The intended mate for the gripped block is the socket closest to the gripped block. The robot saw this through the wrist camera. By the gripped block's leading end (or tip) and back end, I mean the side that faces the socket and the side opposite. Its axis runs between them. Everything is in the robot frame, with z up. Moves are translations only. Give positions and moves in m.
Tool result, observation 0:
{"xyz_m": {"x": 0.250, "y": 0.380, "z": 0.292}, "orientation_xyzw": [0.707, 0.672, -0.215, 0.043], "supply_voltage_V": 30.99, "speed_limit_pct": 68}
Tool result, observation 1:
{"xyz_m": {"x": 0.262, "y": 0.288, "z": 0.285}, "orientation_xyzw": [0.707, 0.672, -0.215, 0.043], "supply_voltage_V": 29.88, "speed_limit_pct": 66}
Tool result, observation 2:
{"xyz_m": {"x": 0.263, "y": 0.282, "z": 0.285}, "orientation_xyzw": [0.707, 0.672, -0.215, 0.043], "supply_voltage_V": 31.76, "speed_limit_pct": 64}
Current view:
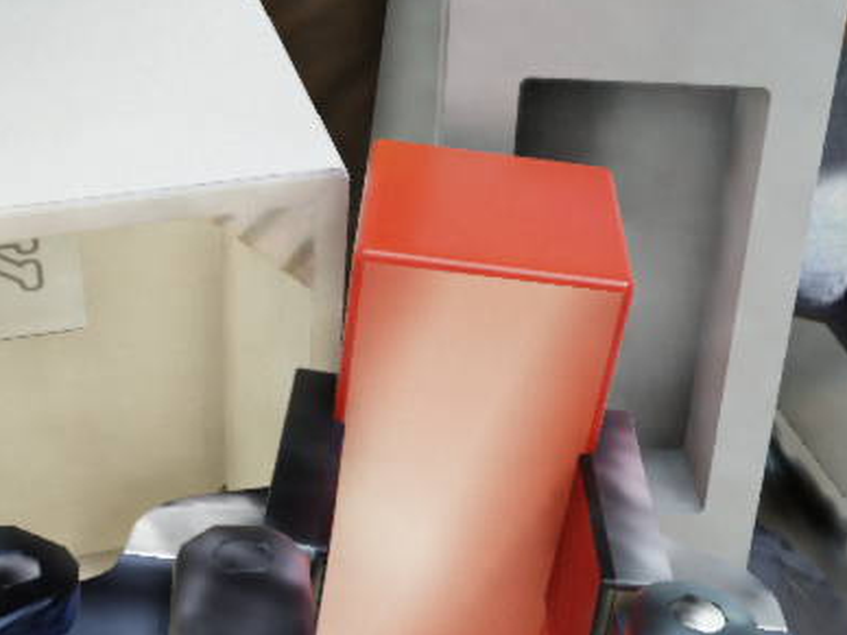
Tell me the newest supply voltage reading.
31.76 V
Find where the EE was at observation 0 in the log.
{"x": 0.250, "y": 0.380, "z": 0.292}
